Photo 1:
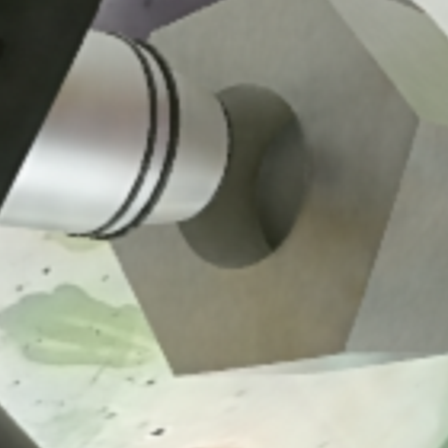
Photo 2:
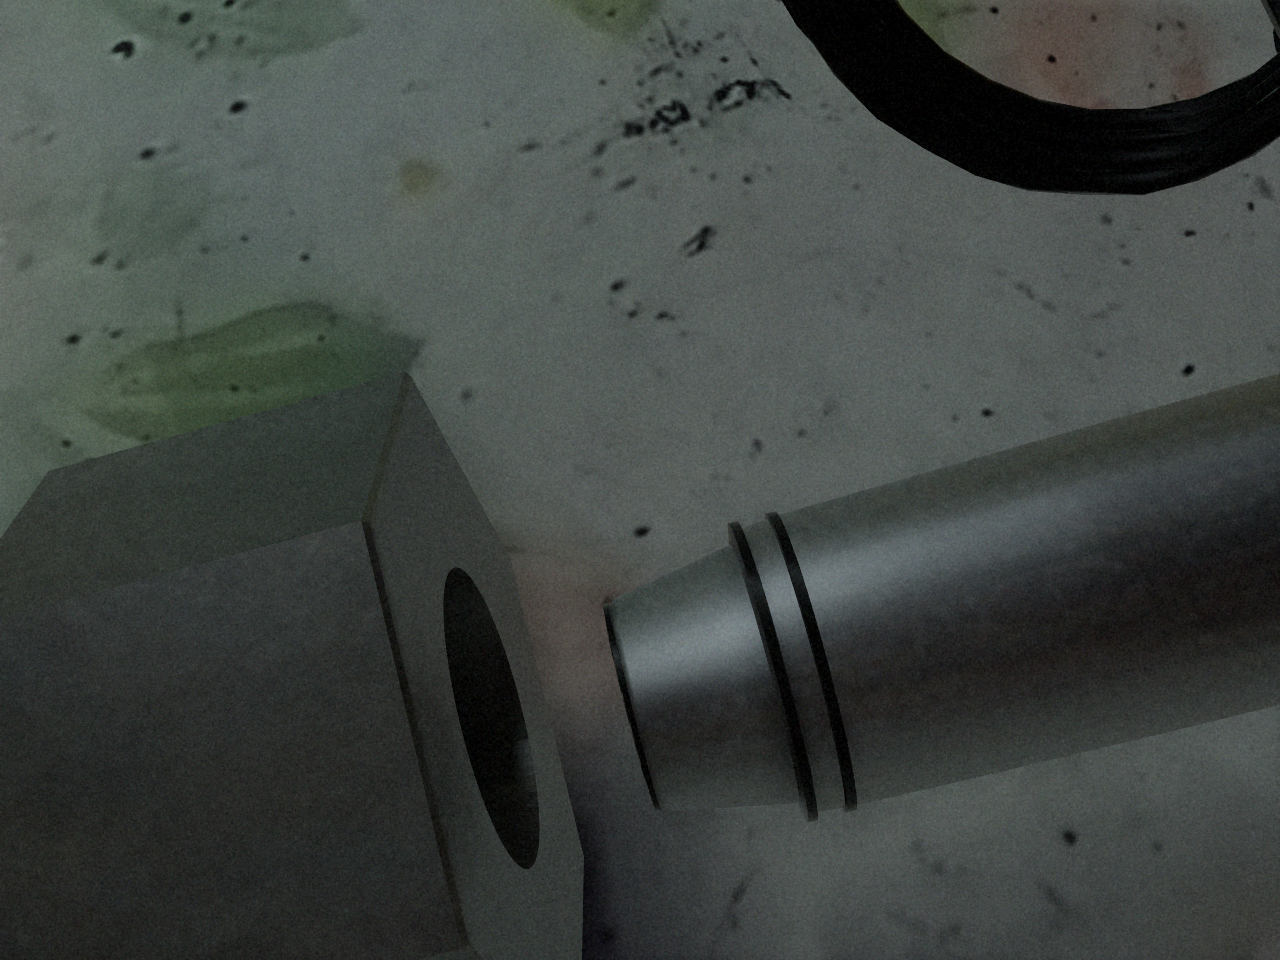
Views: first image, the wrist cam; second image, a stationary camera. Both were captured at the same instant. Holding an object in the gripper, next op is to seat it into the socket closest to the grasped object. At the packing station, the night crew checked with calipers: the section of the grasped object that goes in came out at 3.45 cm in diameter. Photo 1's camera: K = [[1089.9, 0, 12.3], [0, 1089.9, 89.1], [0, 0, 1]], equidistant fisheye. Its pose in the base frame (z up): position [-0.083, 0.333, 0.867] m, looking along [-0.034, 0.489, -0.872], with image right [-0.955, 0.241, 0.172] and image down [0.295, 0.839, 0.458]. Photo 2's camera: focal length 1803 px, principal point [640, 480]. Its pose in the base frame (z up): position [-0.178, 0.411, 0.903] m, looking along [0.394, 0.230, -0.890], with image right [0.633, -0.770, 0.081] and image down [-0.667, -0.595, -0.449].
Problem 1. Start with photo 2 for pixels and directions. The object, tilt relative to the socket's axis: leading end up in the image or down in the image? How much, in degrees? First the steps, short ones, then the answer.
Leading end at [628, 707]
50 mm back along its center line: [1057, 595]
If it were straight, that would be at [1064, 596]
The difference has a component of 1.8 px up in the image
At about 9.04 px/mm, that's 1.8 / 9.04 = 0.2 mm
Its rear end leans asin(0.2 / 50) = 0° that way
Answer: 0°
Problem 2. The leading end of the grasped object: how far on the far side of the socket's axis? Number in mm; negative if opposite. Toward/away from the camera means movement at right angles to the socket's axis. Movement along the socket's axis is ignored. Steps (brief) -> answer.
Photo 2: leading end at [628, 707], socket at [493, 716]
Photo 1: leading end at [188, 153], socket at [236, 175]
Let g be the gap along the axis, d the offset away from photo 2's camera, and s the offset downward in photo 2
s ≈ 2.9 mm
In photo 2 it looks 14.8 mm out along the axis: 0.98 g + 0.2 d = 14.8
In photo 1 it looks 9.0 mm out along the axis: 0.68 g + 0.72 d - 0.12 s = 9.0
Solving: g = 15.4 mm, d = -1.6 mm
Answer: -1.6
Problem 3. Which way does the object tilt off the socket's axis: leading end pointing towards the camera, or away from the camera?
towards
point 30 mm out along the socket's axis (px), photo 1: [117, 156]
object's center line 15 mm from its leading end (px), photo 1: [120, 140]
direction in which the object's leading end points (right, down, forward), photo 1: [0.86, 0.18, 0.48]
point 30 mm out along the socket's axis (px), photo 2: [746, 651]
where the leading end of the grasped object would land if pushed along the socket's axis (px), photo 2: [496, 741]
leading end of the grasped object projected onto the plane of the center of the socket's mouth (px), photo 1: [247, 163]
